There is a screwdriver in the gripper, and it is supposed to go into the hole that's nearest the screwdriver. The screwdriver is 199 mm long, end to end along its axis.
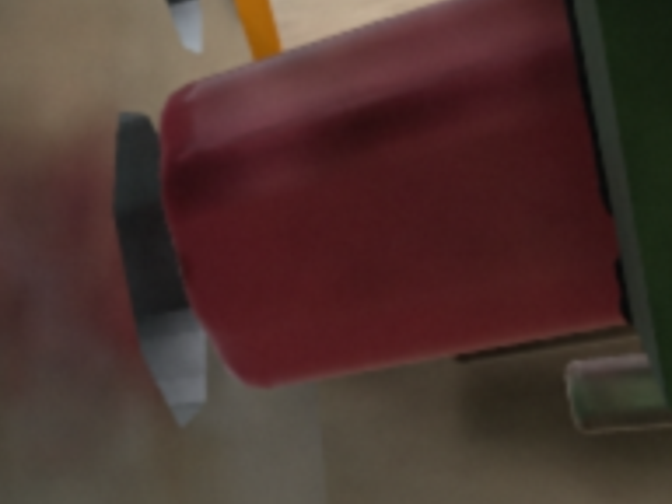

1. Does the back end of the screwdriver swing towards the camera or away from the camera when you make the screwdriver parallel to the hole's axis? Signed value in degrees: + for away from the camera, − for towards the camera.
1

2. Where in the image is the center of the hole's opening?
(164, 264)

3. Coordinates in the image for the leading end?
(199, 242)

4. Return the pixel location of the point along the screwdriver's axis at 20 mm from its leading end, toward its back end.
(494, 166)

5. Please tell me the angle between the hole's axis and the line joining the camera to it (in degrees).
77°

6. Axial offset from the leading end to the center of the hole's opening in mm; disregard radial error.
3.1 mm

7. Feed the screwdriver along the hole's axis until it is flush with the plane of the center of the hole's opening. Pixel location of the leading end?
(158, 250)

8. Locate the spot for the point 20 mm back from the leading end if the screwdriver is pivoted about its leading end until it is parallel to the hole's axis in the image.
(498, 186)
